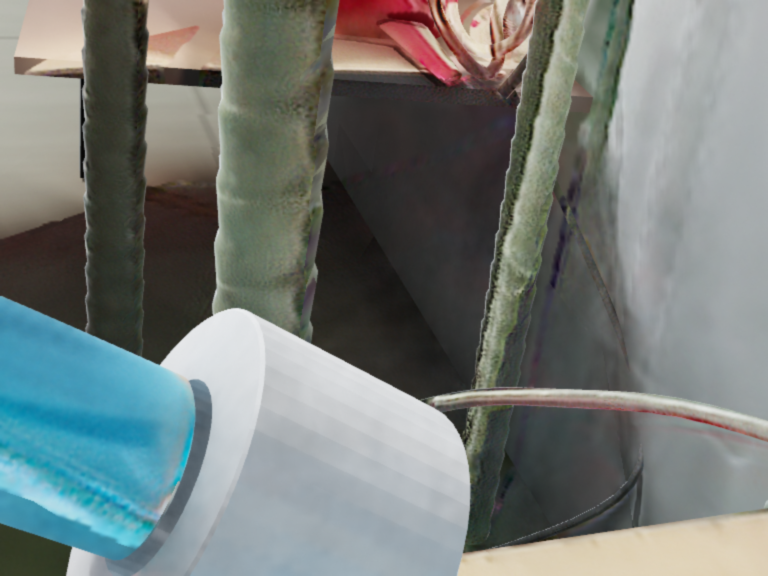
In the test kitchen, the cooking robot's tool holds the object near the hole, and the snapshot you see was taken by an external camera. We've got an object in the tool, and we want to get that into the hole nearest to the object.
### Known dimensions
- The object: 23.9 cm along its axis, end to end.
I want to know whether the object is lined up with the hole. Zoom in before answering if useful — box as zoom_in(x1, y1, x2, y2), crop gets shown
zoom_in(10, 236, 350, 576)
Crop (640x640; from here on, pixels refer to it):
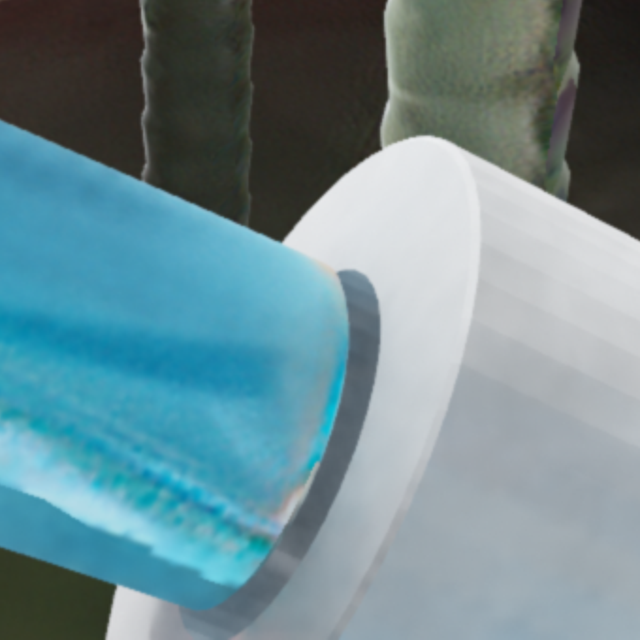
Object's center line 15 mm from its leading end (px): [130, 383]
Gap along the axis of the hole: 1 mm
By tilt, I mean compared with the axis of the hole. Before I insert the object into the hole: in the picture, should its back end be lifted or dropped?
Lifted
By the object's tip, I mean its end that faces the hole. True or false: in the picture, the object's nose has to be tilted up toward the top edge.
False
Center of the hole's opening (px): [275, 450]
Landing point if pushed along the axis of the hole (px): [277, 438]
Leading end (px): [267, 433]
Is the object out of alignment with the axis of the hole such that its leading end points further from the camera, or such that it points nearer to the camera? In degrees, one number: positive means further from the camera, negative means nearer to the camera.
1
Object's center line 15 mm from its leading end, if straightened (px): [133, 374]
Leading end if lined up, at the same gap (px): [265, 446]
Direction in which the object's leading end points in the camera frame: [0.80, 0.39, 0.45]
